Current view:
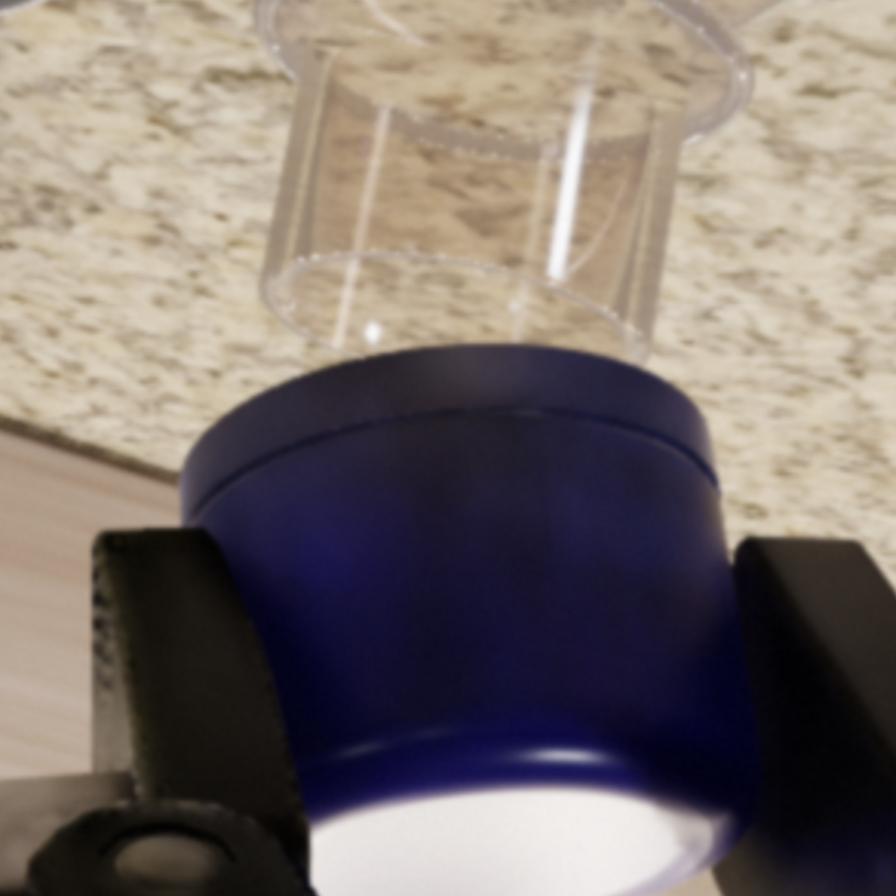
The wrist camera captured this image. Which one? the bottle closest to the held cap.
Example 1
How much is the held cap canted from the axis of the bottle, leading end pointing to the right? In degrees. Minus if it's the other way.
-14.9

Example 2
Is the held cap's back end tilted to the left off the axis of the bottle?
No

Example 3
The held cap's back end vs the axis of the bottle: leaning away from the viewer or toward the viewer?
Toward

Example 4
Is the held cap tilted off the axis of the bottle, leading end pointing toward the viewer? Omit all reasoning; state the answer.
No

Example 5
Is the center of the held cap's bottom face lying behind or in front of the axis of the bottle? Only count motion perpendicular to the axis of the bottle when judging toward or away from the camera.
In front

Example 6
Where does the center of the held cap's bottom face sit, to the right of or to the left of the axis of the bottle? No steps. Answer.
Right
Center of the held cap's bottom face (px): (441, 466)
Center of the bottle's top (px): (451, 322)
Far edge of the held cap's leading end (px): (433, 573)
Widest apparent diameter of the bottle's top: 397 px
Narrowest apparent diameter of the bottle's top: 130 px
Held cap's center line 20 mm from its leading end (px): (481, 796)
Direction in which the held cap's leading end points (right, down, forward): [-0.02, -0.85, 0.53]
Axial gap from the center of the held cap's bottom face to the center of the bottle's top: 13.8 mm
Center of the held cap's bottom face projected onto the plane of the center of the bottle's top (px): (479, 248)
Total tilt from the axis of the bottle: 17.9°
